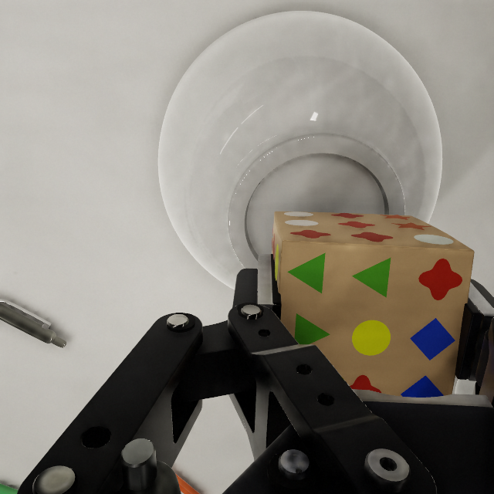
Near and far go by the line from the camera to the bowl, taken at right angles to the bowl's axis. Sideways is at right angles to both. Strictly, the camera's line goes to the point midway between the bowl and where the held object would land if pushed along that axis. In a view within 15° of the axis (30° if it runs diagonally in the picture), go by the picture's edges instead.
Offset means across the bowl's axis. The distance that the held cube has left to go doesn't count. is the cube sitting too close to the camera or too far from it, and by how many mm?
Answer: too far from the camera, 17.7 mm

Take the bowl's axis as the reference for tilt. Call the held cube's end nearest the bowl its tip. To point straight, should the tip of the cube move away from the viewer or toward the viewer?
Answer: toward

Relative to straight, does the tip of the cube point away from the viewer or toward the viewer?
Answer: away

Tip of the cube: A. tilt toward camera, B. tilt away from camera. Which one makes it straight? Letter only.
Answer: A
